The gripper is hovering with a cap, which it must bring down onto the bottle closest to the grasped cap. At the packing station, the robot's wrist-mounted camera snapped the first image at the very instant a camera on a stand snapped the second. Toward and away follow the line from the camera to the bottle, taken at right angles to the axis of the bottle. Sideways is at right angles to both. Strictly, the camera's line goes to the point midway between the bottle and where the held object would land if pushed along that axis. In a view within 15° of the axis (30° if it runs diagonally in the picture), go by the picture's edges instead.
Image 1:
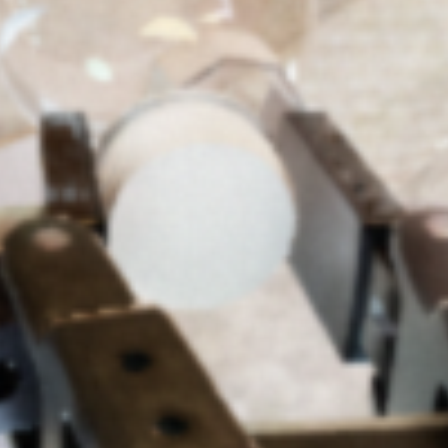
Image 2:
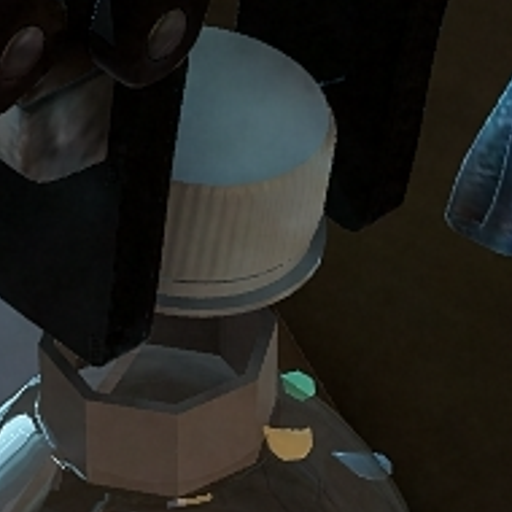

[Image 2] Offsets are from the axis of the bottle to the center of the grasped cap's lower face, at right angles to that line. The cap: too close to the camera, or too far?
Too far
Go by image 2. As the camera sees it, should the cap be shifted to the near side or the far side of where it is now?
the near side
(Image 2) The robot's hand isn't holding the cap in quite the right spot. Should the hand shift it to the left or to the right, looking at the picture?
It should shift it to the left.
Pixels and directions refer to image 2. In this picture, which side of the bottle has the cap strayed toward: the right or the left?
It has strayed toward the right.
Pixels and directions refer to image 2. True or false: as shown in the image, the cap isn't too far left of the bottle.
True
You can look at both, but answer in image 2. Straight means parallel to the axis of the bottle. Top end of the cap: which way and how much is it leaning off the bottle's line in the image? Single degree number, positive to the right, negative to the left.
7°
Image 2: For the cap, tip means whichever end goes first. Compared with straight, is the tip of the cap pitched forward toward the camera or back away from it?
The tip is pitched forward toward the camera.
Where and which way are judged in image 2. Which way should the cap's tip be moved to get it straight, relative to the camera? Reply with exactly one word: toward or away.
away
